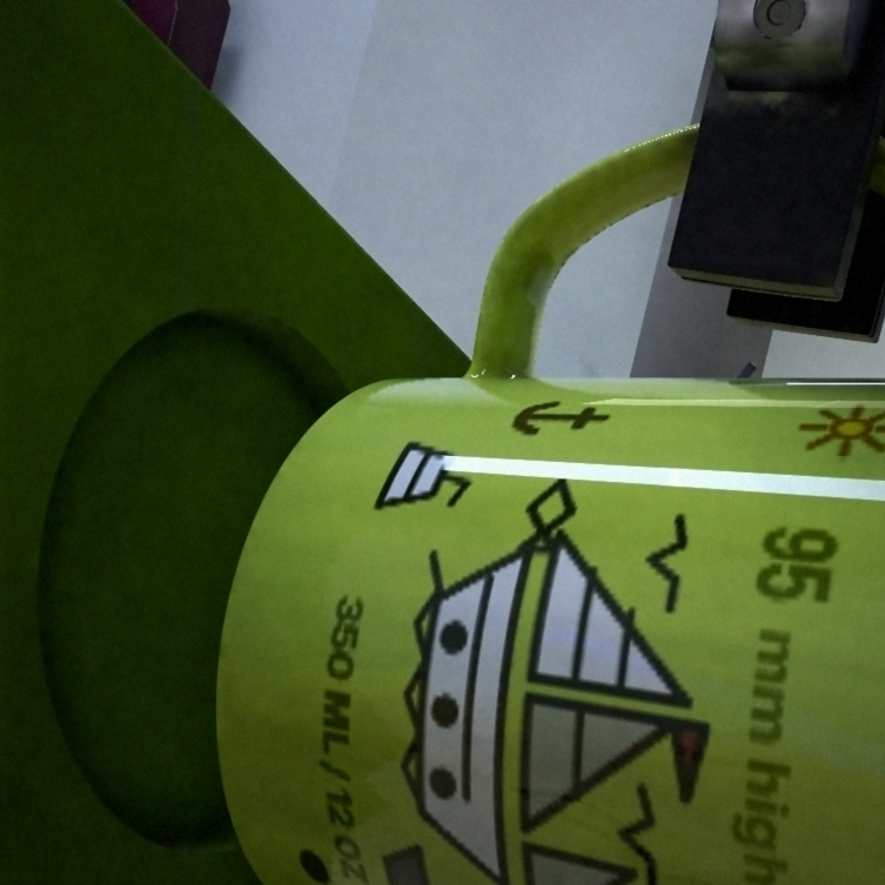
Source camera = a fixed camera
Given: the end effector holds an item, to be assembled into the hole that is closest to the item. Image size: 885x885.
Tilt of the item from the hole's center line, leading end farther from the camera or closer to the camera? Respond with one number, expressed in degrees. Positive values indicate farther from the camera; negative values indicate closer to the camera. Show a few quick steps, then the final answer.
If it were straight, the item would be seen about 59° from end-on
It's seen about 58° from end-on
Its tail end leans 59 - 58 = 1° closer to the camera, so its leading end points farther from the camera
So: 1

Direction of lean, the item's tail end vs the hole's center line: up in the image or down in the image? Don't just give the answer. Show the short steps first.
Leading end at (393, 642)
50 mm back along its center line: (701, 690)
If it were straight, that would be at (704, 659)
The difference has a component of 30.7 px down in the image
At about 7.49 px/mm, that's 30.7 / 7.49 = 4.1 mm
Its tail end leans asin(4.1 / 50) = 5° that way, so its leading end points up in the image
So: down

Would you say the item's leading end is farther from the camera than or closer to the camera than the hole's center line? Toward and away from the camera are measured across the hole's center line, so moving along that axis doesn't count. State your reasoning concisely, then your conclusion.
Leading end at (393, 642), hole at (251, 571)
Gap along the axis ≈ 21.9 mm
Pushed straight in, it lands at (282, 635)
Its miss has a component of 35.1 px farther from the camera
Scale that way ≈ 3.76 px/mm
Offset = 35.1 / 3.76 = 9.3 mm
So: farther
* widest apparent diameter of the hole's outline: 547 px
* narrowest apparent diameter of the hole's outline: 351 px
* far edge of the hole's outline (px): (390, 582)
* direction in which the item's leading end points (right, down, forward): [-0.86, -0.03, 0.50]
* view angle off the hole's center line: 51 degrees
